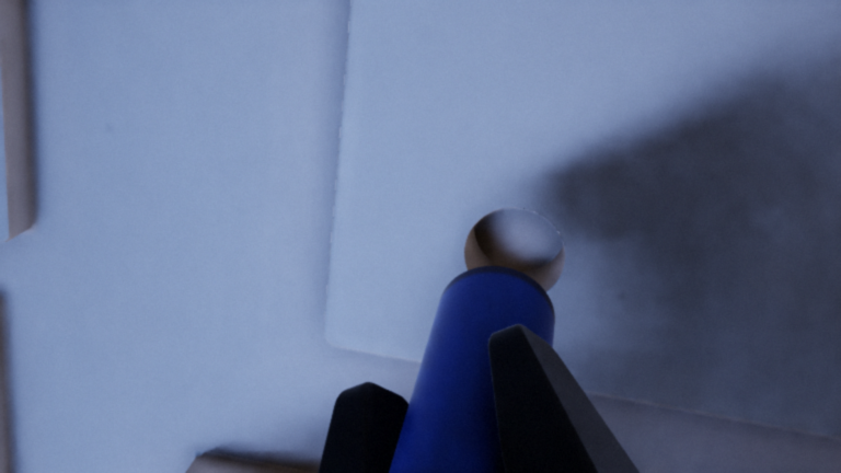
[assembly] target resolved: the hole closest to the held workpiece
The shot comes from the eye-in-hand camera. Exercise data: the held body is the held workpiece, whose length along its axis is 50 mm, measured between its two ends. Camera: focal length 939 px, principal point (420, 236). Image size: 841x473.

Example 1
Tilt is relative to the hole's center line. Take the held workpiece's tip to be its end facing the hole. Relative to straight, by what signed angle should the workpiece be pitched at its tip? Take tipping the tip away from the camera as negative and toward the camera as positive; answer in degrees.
-8.0°

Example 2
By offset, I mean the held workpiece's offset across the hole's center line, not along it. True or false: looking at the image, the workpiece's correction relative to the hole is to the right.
True

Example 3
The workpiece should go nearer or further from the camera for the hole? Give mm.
Further, 2.5 mm.
